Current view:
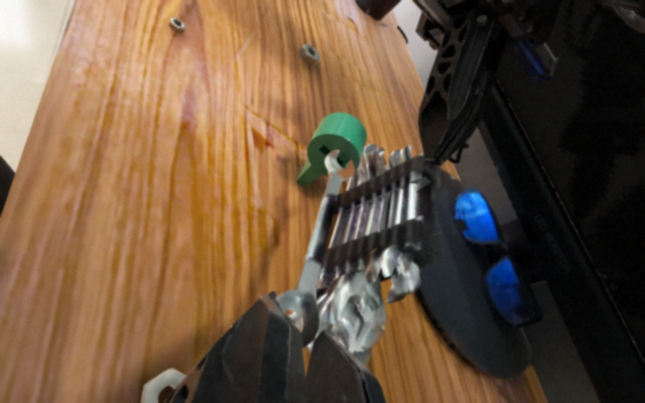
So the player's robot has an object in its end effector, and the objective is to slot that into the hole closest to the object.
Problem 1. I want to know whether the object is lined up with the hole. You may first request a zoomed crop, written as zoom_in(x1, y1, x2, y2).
zoom_in(260, 70, 420, 230)
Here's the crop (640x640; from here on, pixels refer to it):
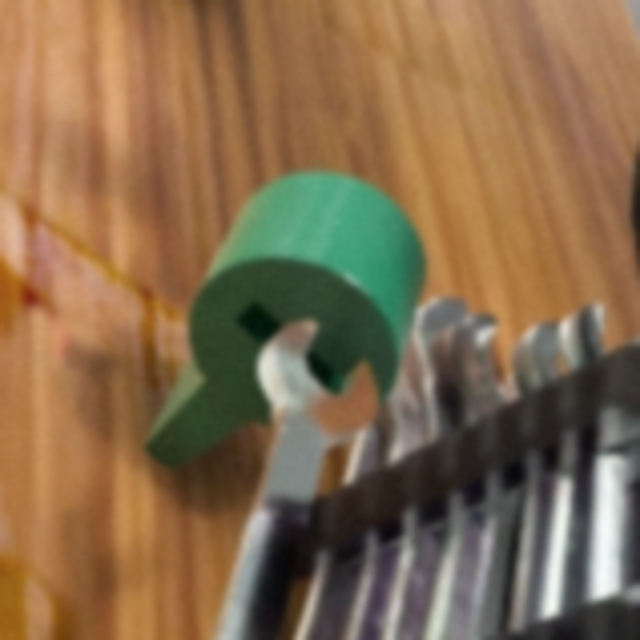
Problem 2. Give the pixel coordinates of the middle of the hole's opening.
(291, 351)
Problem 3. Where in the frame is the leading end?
(331, 346)
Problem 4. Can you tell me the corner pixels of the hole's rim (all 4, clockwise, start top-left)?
(233, 320), (255, 301), (347, 381), (325, 398)
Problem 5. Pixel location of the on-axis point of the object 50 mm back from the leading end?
(247, 632)
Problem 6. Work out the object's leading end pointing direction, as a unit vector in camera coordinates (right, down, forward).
[0.23, -0.72, 0.65]
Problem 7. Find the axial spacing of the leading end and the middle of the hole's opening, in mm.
8.1 mm
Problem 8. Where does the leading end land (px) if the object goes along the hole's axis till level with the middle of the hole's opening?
(344, 312)
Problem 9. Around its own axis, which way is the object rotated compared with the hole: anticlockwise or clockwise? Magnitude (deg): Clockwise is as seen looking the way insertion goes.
Anticlockwise, 3 degrees
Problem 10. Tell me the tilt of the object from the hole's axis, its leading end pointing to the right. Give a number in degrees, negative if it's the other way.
-3
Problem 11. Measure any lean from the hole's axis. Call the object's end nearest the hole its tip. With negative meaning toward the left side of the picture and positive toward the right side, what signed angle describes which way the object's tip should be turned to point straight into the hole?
+3°
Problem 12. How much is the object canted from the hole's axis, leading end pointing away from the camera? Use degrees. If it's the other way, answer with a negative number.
-2
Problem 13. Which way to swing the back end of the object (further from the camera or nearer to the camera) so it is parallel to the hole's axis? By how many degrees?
Nearer, 2 degrees
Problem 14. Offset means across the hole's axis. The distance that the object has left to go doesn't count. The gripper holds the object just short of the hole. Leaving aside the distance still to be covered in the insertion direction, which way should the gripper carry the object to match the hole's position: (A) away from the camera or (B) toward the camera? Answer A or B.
A
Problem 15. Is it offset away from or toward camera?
Toward
